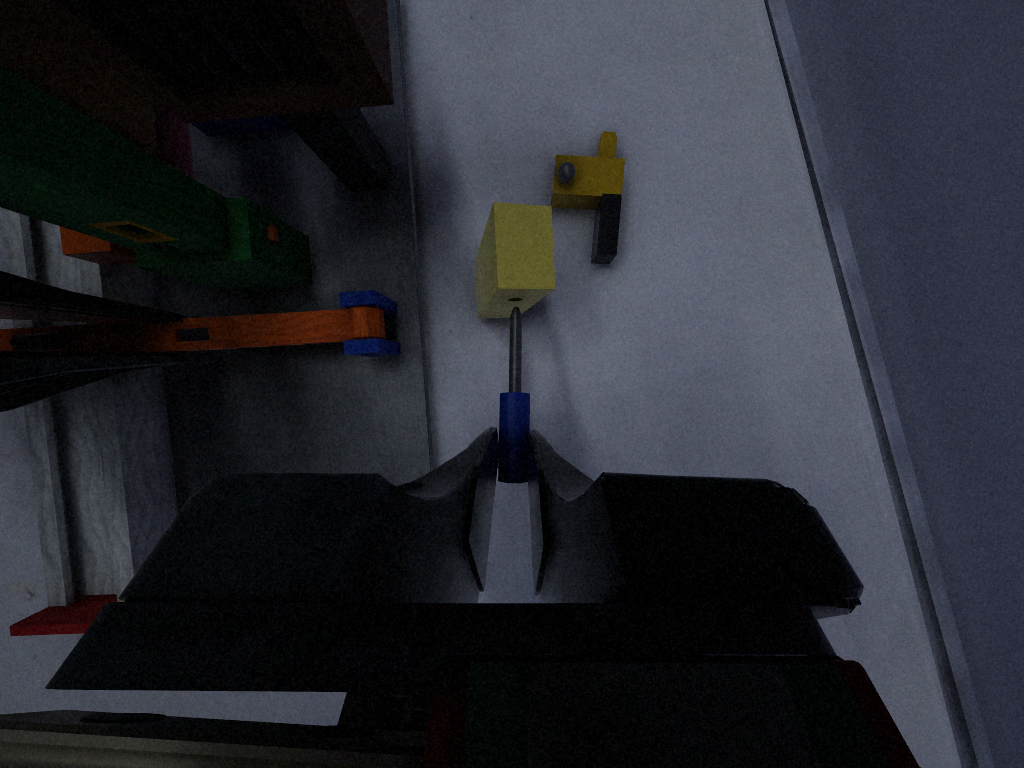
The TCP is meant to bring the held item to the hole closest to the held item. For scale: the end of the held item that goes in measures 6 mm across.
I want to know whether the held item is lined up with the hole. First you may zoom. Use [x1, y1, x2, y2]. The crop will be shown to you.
[480, 280, 580, 380]
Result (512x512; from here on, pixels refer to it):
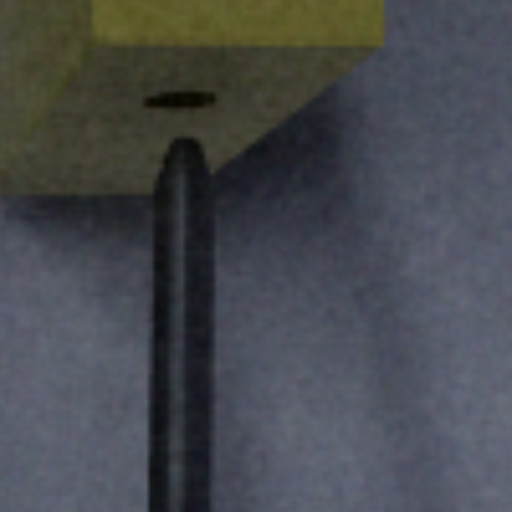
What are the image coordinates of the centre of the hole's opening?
(180, 101)
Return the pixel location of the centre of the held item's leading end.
(185, 141)
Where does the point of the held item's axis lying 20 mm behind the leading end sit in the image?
(182, 340)
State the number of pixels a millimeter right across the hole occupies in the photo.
10.3
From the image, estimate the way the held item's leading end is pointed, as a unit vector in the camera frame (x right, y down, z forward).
[0.01, -0.99, 0.16]
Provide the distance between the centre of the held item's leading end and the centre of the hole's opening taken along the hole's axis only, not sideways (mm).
3.8
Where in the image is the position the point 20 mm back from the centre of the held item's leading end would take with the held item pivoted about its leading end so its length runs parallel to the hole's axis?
(196, 347)
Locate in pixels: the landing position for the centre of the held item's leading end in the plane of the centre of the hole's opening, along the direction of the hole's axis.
(183, 101)
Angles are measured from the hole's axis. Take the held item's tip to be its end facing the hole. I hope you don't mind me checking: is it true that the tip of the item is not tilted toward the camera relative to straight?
Yes
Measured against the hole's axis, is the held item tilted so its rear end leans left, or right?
left
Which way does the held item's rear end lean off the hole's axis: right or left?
left
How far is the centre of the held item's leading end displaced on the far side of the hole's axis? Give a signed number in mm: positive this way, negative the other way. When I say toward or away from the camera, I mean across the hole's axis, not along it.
0.1
